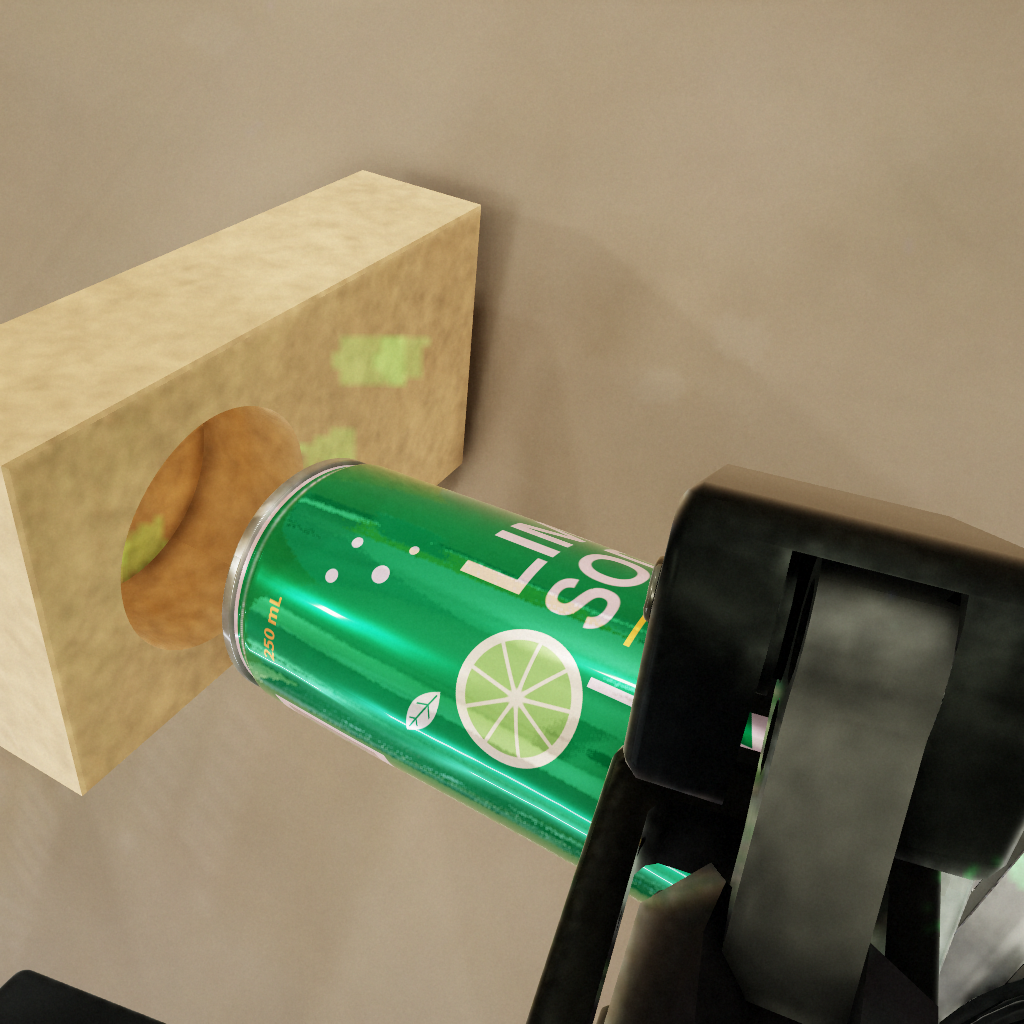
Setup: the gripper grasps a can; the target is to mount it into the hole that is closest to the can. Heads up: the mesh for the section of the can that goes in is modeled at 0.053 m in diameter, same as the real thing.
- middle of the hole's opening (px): (221, 530)
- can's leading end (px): (313, 573)
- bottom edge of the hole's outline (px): (160, 650)
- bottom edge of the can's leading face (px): (259, 685)
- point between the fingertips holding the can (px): (756, 727)
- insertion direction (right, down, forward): [-0.87, -0.35, 0.34]
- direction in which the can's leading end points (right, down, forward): [-0.82, -0.31, 0.48]
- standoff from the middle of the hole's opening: 21.5 mm
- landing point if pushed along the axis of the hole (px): (233, 536)
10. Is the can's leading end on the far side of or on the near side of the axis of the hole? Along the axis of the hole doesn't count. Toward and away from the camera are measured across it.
far side
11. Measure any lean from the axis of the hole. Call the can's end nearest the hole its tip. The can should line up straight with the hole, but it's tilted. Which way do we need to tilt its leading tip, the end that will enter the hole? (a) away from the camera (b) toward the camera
b
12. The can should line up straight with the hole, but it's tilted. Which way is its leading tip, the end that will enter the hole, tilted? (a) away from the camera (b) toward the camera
a
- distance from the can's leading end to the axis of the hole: 5.2 mm
